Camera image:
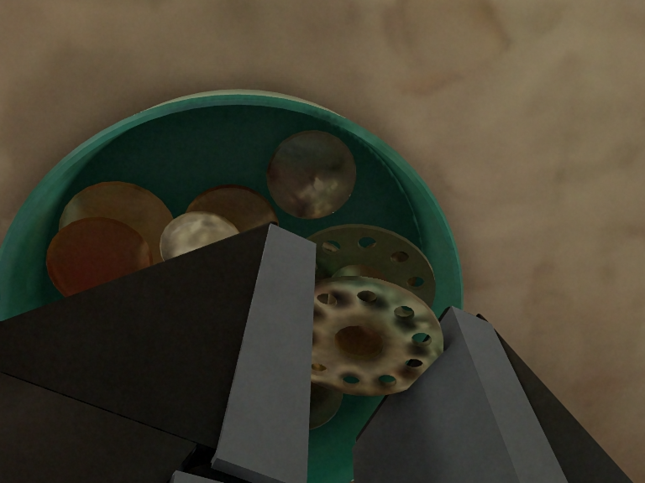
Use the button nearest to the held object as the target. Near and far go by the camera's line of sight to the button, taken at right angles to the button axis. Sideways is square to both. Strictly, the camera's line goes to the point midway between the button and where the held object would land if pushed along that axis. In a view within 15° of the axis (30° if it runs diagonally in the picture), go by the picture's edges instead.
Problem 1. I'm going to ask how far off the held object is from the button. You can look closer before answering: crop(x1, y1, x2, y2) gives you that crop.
crop(170, 70, 490, 390)
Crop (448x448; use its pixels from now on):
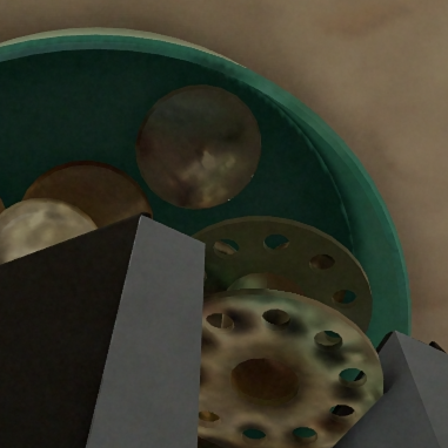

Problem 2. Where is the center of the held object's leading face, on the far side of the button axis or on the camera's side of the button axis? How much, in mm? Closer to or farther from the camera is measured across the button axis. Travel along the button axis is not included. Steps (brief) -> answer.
Leading end at [266, 299], button at [200, 150]
Gap along the axis ≈ 37.1 mm
Pushed straight on, it lands at [208, 194]
Its miss has a component of 41.6 px away from the camera
Scale that way ≈ 6.78 px/mm
Offset = 41.6 / 6.78 = 6.1 mm
=> Far side, 6.1 mm

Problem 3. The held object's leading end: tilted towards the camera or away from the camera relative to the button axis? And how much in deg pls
Towards, 8 degrees

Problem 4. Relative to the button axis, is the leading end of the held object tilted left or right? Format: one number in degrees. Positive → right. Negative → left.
22

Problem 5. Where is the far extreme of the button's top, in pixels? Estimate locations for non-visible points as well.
[230, 202]

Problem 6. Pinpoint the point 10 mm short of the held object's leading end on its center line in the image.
[259, 374]

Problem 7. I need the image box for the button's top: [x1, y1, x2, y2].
[136, 86, 262, 211]

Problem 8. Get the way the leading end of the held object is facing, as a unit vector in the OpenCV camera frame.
[0.11, -0.60, 0.79]
